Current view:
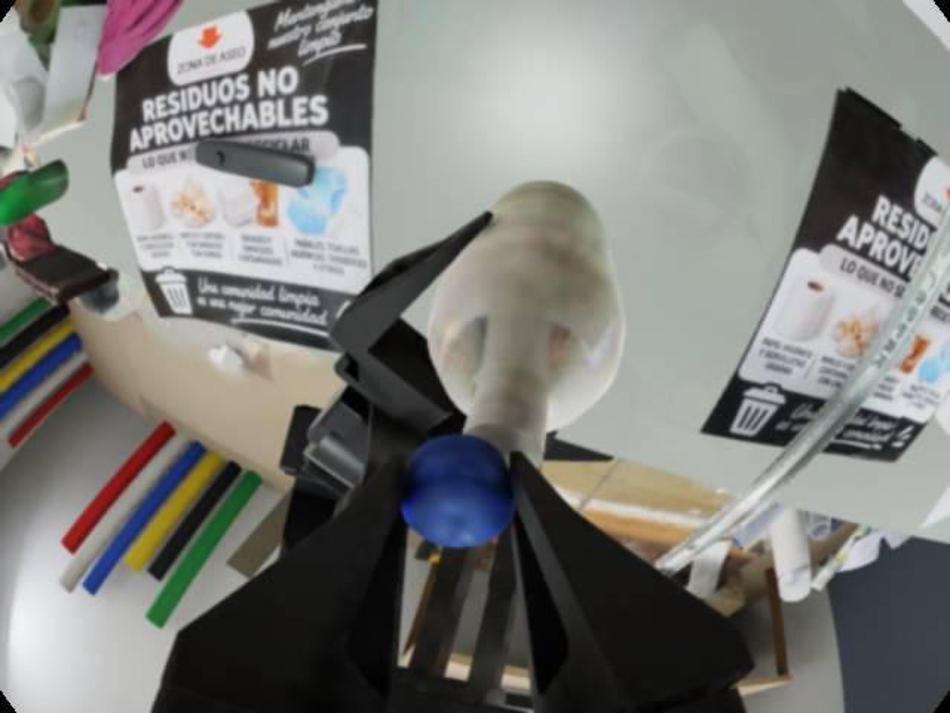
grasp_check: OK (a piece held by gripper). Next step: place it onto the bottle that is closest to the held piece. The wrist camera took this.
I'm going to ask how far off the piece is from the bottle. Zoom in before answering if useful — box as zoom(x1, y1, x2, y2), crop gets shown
zoom(330, 320, 580, 570)
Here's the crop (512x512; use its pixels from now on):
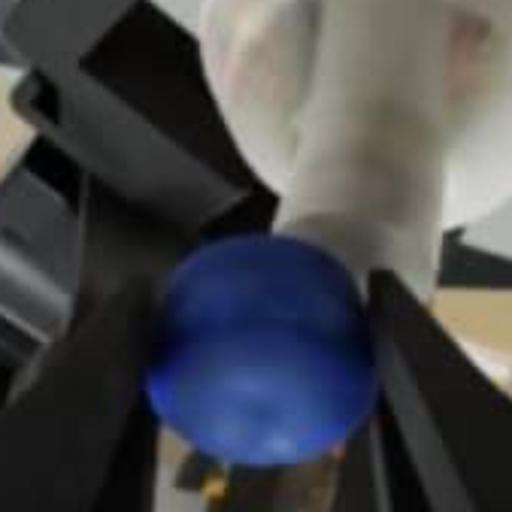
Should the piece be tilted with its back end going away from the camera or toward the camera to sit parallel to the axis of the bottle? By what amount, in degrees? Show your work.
If it were straight, the piece would be seen about 56° from end-on
It's seen about 37° from end-on
Its back end leans 56 - 37 = 19° toward the camera, so its leading end points away from the camera
=> away, 19°
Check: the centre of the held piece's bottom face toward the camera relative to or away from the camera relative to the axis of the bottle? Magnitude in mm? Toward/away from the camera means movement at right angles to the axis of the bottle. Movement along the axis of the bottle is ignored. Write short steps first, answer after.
Leading end at x=261, y=322, bottle at x=349, y=273
Gap along the axis ≈ 8.9 mm
Pushed straight on, it lands at x=277, y=273
Its miss has a component of 18.3 px away from the camera
Scale that way ≈ 4.41 px/mm
Offset = 18.3 / 4.41 = 4.1 mm
=> away, 4.1 mm
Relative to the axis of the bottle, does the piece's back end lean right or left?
right
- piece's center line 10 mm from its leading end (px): x=262, y=368
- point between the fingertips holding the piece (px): x=261, y=305
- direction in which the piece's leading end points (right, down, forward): [-0.04, -0.33, 0.94]
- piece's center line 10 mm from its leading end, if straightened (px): x=243, y=382
